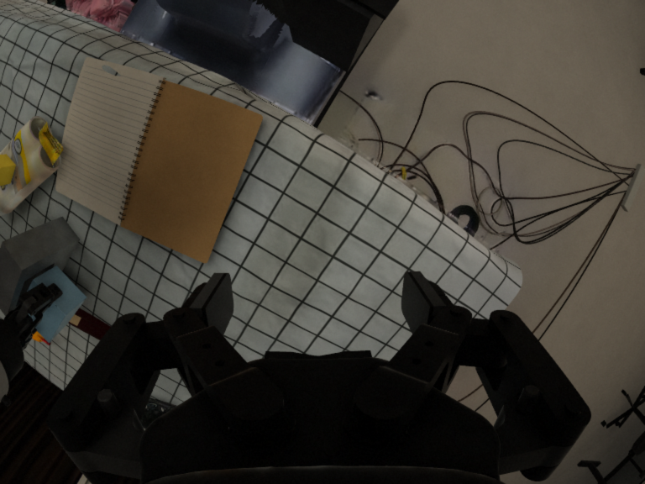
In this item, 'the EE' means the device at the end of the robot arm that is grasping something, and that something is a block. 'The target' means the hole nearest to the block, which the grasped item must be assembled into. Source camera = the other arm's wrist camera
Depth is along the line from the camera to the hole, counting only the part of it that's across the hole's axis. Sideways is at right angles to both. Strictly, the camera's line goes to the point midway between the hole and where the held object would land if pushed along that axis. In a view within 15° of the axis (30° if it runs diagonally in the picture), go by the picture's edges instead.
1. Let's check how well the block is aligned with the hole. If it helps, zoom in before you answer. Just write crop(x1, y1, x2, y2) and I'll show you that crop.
crop(0, 260, 100, 360)
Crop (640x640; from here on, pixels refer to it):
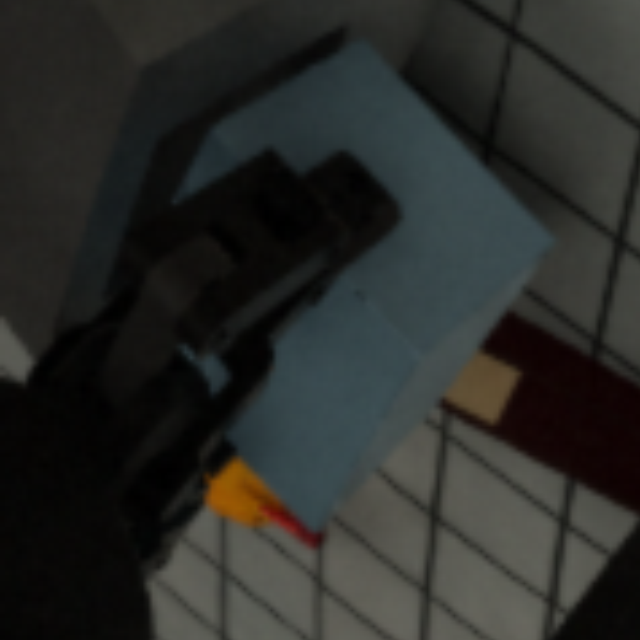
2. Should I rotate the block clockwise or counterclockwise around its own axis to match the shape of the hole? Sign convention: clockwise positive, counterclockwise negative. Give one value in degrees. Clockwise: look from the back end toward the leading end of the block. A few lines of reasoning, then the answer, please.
Across its leading end, its midline runs from (186, 263) to (291, 76)
Matched to the hole, that would run from (201, 251) to (274, 87)
So it's rolled about 11° clockwise
=> -11
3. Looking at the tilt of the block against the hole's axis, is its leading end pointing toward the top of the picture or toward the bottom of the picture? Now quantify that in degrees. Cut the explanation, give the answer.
3 deg down
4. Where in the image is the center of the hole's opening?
(223, 160)
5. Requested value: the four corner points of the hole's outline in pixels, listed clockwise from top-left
(160, 132), (356, 16), (276, 182), (99, 304)
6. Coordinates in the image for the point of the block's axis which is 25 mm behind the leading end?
(302, 248)
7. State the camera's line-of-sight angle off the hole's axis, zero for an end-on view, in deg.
73
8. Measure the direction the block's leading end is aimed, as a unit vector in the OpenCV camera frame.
[-0.65, -0.70, -0.31]
